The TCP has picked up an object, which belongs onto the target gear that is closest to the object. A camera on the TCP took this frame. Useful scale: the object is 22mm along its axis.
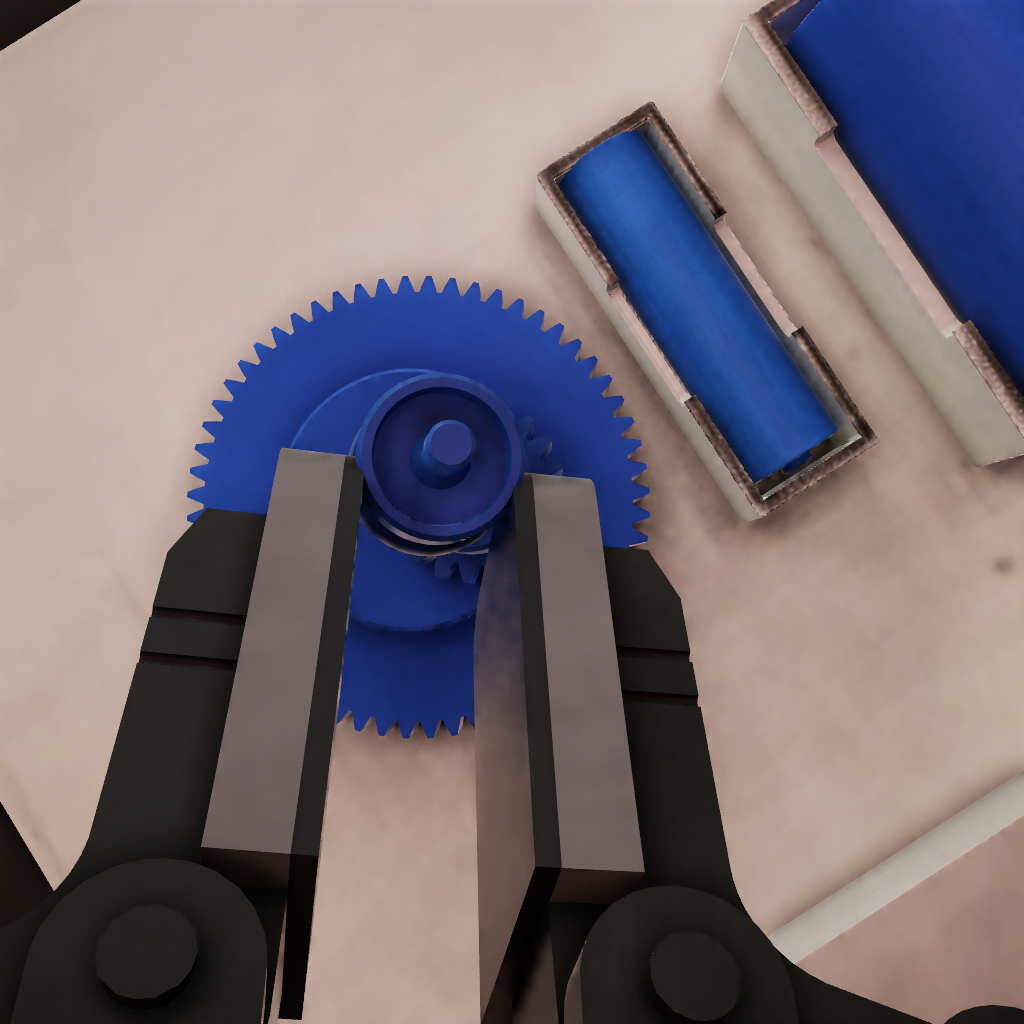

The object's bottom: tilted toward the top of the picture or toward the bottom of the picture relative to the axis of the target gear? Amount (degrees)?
Down, 0.8°
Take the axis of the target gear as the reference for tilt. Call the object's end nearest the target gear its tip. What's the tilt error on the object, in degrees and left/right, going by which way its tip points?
9.6° left
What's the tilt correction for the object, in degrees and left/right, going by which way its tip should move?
9.6° right
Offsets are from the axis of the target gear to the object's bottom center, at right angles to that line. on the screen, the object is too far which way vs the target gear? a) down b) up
a
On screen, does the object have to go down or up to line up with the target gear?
Up
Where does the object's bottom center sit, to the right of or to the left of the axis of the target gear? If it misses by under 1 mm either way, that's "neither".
Left
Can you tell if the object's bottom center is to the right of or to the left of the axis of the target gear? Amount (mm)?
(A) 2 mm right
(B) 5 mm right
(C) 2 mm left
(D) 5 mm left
C
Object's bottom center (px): (427, 476)
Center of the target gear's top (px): (466, 481)
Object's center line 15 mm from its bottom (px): (442, 456)
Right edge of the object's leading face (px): (506, 477)
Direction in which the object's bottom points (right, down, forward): [-0.15, 0.07, 0.99]
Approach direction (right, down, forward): [0.02, 0.06, 1.00]
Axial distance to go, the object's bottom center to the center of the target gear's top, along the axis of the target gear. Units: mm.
Hard to tell from nearly end-on: about 10 to 24 mm. A look from the side would settle it.
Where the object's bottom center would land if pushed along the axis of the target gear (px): (446, 495)
